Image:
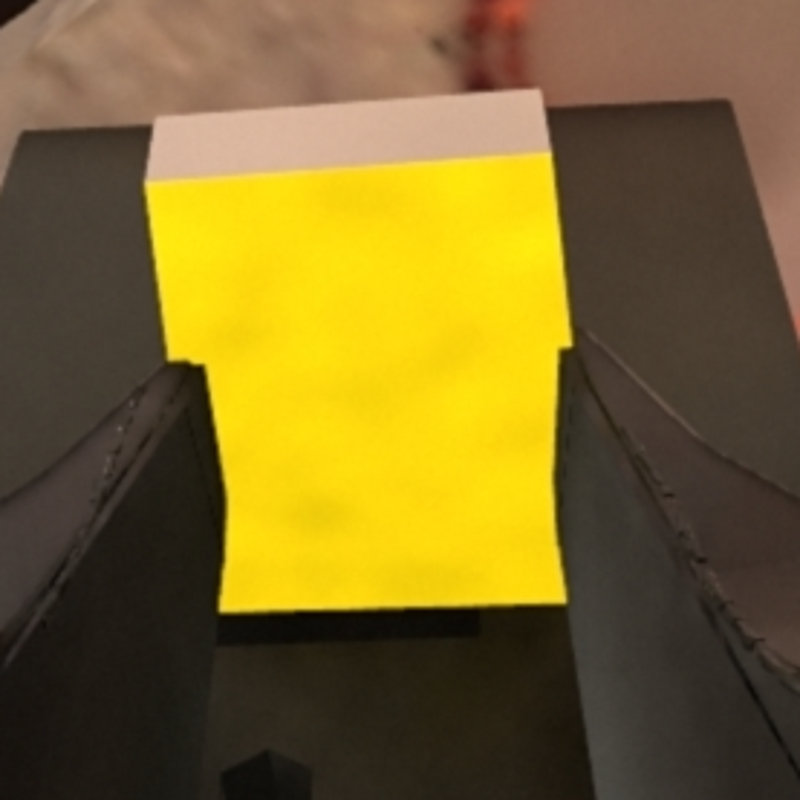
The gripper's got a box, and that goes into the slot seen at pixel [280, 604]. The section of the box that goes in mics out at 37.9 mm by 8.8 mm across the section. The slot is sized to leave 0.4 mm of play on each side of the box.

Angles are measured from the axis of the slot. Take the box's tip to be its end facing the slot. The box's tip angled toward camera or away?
away
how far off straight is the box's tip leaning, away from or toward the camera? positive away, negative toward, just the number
+2°
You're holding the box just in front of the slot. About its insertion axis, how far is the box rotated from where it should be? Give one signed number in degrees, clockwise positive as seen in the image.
-2°
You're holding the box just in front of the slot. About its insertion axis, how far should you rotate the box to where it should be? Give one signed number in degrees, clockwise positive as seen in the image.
+2°
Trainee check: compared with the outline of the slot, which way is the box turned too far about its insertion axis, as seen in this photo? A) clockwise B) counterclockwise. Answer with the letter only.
B
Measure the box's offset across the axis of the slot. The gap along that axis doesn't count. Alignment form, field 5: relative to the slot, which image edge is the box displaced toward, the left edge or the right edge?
Right edge
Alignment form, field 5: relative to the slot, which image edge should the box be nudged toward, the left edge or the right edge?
Left edge
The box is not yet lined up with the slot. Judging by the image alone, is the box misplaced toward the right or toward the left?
Toward the right
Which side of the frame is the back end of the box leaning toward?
Right
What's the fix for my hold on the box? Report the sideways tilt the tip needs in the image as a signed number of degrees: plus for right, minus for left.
3°
